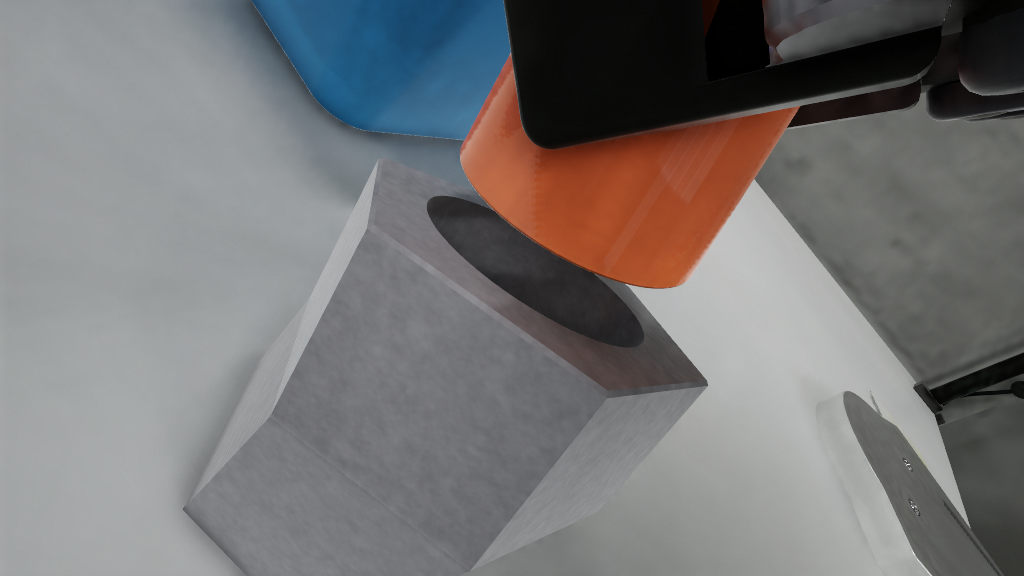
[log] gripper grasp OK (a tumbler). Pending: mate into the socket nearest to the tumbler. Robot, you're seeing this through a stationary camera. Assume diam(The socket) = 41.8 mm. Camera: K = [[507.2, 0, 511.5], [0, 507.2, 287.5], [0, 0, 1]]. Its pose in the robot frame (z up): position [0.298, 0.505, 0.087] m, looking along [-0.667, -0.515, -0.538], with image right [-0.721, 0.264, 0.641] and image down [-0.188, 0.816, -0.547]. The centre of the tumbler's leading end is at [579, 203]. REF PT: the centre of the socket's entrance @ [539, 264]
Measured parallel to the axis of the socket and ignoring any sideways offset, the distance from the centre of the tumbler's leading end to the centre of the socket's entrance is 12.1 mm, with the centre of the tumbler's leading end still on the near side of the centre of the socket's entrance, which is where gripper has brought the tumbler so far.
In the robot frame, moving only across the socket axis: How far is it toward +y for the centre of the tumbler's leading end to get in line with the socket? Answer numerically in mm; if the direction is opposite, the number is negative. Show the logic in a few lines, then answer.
Move to the right ≈ 0.0 mm, along [-0.69, 0.68, 0.24]
Move away from the viewer ≈ -0.1 mm, along [-0.72, -0.64, -0.25]
y: 0.0 × 0.68 + -0.1 × -0.64 = 0.1 mm
Answer: 0.1

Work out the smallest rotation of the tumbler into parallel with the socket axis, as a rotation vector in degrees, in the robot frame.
[7, -12, -4]

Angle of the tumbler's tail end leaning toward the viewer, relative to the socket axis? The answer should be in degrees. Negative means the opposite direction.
14

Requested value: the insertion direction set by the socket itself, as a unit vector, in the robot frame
[0.01, 0.35, -0.94]

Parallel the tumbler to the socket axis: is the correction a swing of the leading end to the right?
no

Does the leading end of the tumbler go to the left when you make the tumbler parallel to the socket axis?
yes

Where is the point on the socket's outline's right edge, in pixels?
[643, 333]

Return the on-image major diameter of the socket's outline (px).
257

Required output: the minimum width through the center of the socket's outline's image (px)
66

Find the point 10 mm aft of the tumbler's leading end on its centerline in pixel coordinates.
[611, 148]

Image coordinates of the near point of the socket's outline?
[516, 298]

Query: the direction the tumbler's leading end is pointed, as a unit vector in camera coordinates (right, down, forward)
[-0.41, 0.74, 0.53]

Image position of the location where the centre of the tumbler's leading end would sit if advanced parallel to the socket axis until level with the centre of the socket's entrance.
[539, 264]

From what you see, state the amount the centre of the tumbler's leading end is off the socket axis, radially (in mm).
0.1
